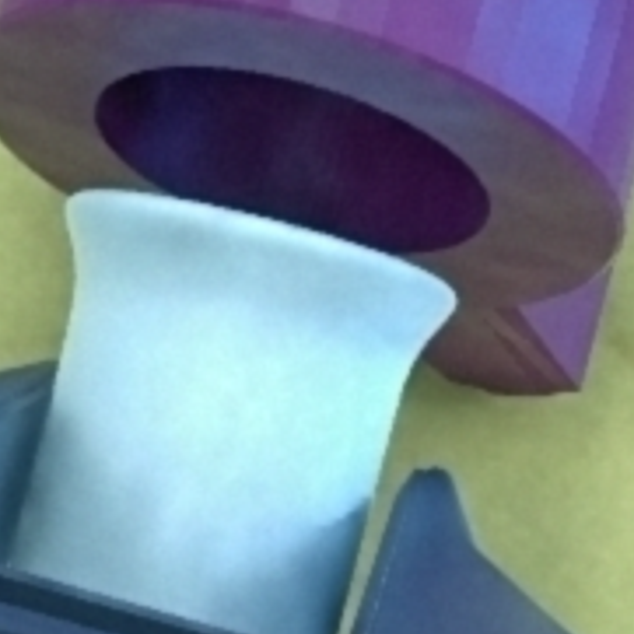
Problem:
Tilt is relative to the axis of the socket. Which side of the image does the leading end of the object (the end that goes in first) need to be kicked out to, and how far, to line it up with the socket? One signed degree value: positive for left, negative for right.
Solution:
-2°
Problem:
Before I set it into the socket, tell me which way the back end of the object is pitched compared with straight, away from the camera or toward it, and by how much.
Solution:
Away from the camera by 15°
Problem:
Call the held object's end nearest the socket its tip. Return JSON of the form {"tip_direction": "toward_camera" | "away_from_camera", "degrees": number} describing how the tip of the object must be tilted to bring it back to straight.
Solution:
{"tip_direction": "away_from_camera", "degrees": 15}
